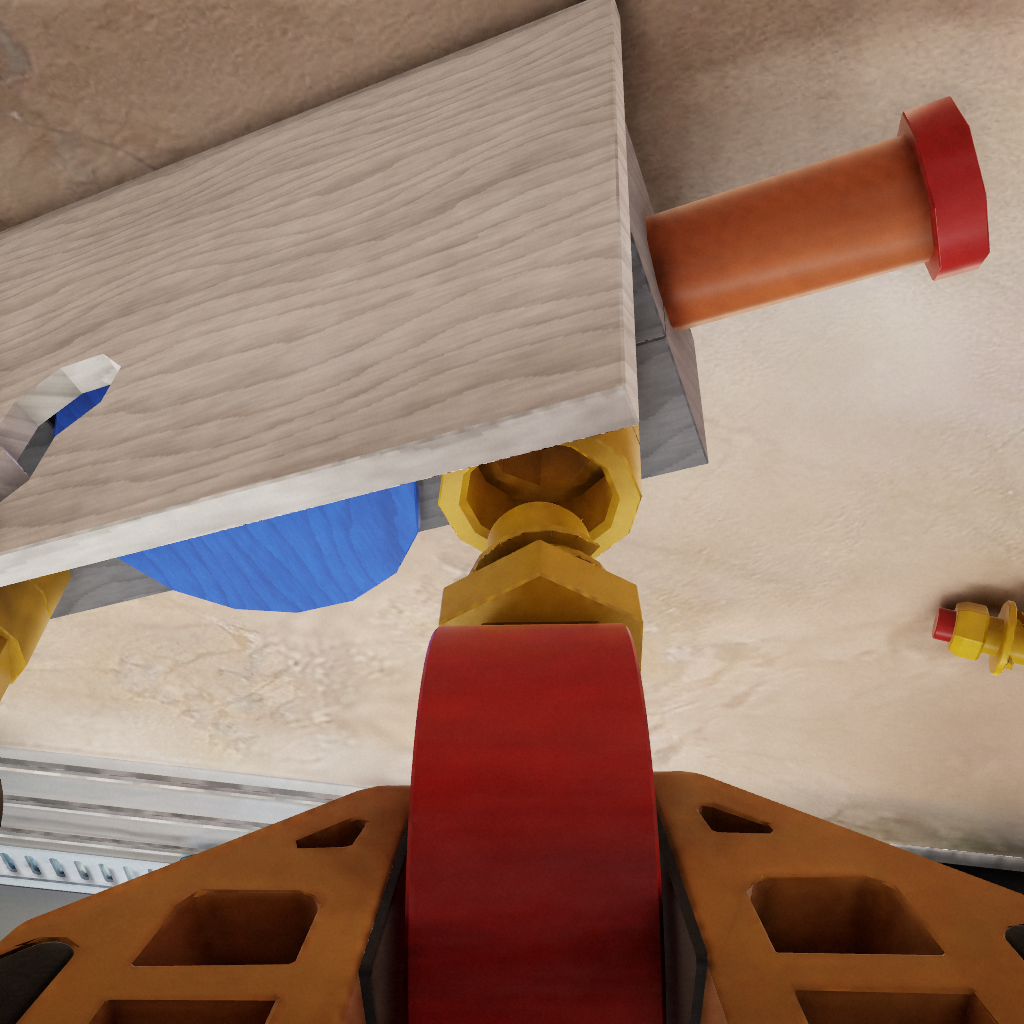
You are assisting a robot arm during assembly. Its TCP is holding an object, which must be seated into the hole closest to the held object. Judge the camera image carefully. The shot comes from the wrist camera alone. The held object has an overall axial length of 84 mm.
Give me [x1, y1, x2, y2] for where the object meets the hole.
[280, 280, 870, 870]
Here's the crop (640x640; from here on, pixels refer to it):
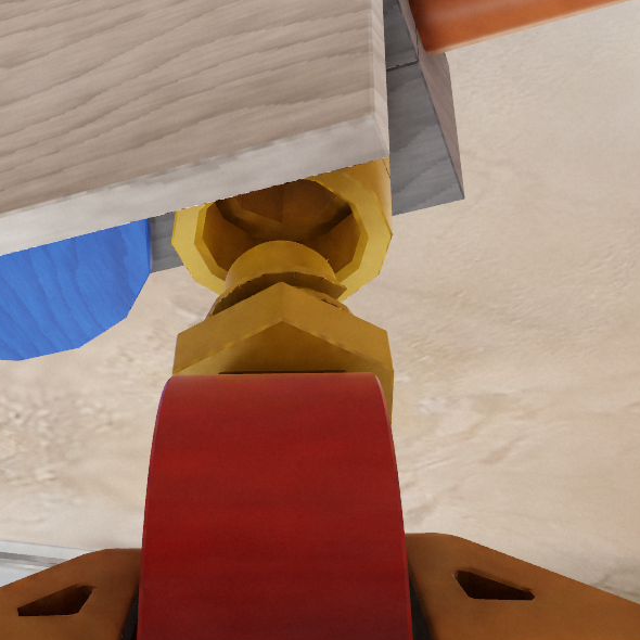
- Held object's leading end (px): (280, 282)
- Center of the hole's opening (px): (280, 240)
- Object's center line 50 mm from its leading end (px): (286, 566)
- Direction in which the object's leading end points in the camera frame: [0.01, -0.51, 0.86]
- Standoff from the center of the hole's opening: 4 mm
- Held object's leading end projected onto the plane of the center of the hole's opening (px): (281, 260)

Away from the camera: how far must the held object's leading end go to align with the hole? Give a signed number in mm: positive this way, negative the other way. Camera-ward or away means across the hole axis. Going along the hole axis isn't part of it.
-4

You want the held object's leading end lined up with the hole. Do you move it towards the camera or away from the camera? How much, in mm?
Towards, 4 mm

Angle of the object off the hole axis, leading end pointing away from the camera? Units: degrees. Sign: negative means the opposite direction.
14

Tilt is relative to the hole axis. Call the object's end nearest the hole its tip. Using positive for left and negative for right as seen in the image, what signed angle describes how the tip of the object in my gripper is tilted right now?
2°

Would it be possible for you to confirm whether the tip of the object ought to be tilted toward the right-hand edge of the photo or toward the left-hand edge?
It ought to be tilted toward the right-hand edge.
